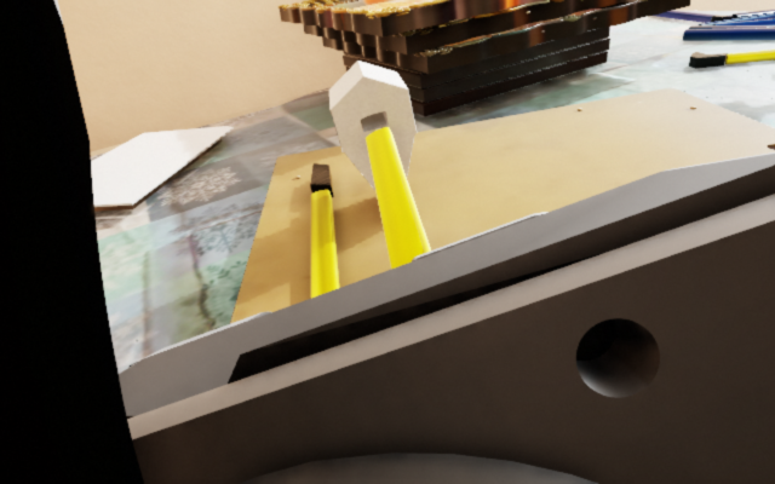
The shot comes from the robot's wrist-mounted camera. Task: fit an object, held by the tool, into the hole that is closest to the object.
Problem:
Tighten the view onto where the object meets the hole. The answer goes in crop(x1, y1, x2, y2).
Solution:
crop(320, 60, 450, 190)
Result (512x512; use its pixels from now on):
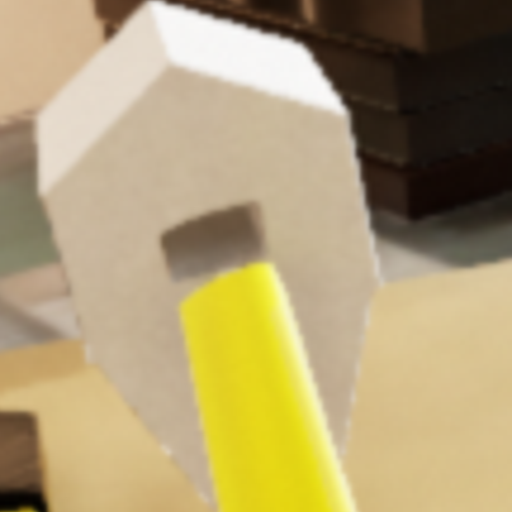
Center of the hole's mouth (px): (215, 241)
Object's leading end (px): (231, 299)
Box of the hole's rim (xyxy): [161, 202, 268, 281]
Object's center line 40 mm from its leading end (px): (271, 458)
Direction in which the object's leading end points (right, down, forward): [-0.12, -0.60, 0.79]
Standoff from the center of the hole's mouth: 22 mm
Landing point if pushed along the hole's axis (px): (215, 248)

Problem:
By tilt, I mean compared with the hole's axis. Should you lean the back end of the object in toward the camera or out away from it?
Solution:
toward

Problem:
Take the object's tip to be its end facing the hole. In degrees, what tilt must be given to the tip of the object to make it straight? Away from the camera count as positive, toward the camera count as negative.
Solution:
+7°

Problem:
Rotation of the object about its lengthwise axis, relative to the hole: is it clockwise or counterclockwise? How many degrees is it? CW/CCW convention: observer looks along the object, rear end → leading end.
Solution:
Counterclockwise, 13°

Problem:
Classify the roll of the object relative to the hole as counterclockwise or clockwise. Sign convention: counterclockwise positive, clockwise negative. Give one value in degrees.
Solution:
13

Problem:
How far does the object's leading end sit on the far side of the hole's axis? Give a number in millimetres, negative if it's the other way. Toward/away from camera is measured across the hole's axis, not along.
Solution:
1
